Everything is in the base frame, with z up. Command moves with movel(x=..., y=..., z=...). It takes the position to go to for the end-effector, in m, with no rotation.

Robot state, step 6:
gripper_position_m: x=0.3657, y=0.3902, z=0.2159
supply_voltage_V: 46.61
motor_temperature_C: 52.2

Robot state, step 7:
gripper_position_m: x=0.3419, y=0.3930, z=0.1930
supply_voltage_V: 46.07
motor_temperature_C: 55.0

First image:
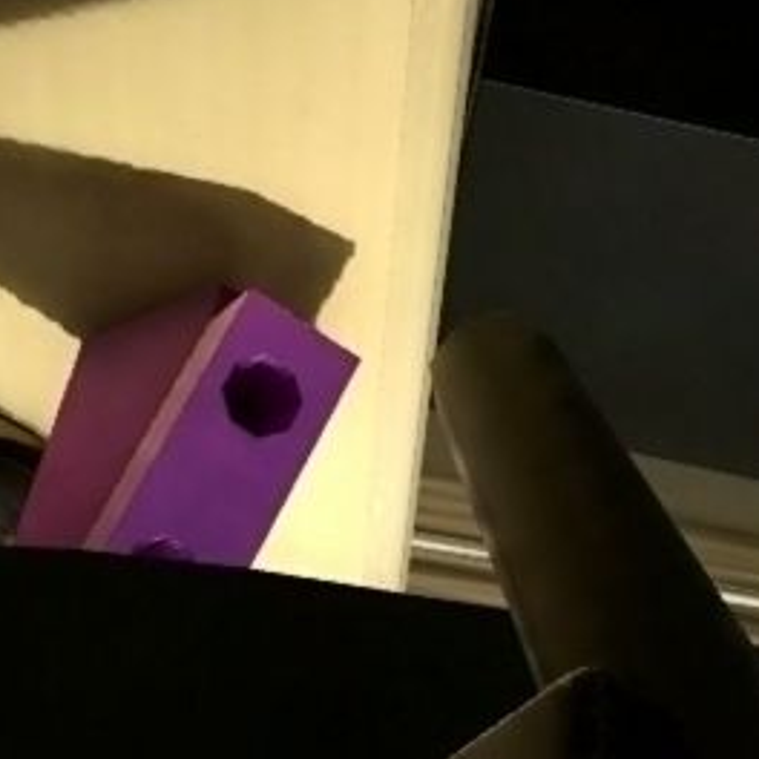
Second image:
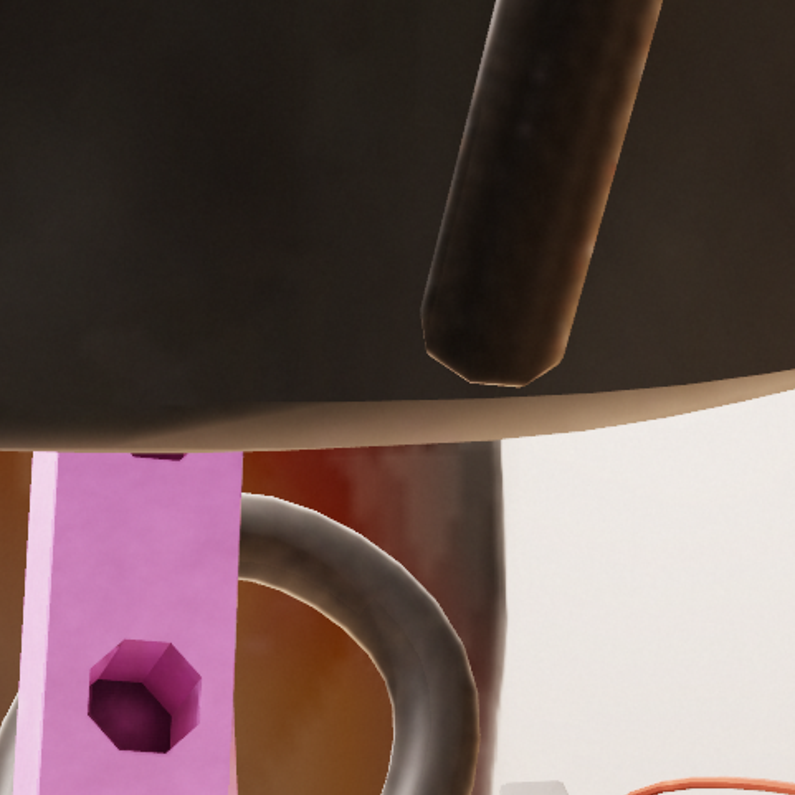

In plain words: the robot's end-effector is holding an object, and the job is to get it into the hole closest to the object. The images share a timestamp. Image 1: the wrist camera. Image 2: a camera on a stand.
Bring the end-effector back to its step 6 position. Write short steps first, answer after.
Now at x=0.3419, y=0.3930, z=0.1930
Move by x=0.0238, y=-0.0028, z=0.0229
x: 0.3419 + 0.0238 = 0.3657
y: 0.3930 - 0.0028 = 0.3902
z: 0.1930 + 0.0229 = 0.2159
Answer: movel(x=0.3657, y=0.3902, z=0.2159)
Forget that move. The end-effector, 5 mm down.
movel(x=0.3419, y=0.3930, z=0.1880)
